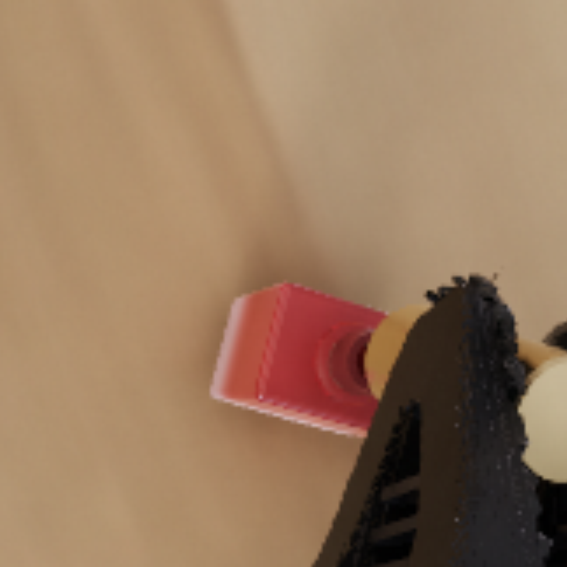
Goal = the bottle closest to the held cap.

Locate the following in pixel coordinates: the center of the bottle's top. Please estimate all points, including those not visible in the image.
[375, 362]

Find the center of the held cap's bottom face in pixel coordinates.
[419, 361]

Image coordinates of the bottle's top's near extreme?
[346, 364]

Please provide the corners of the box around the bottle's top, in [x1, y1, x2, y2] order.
[346, 331, 403, 393]

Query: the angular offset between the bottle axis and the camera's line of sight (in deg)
21

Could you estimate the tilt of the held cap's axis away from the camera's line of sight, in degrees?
25

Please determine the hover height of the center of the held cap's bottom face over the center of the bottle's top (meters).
0.0187

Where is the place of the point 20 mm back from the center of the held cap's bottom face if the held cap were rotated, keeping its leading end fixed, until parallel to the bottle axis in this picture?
[480, 356]

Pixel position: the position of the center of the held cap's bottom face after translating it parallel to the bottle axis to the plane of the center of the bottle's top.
[373, 364]

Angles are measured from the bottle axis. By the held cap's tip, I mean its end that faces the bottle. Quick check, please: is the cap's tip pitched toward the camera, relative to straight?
No

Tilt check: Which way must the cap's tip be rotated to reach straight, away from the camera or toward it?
The tip must be rotated 2° toward the camera.

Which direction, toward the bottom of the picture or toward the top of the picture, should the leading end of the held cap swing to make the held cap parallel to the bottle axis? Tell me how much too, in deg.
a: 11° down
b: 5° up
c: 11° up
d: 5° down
a

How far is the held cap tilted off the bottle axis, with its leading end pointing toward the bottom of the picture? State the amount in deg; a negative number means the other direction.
-11

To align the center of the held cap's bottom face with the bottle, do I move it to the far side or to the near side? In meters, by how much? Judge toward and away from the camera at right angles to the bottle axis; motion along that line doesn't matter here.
0.0003 m to the far side
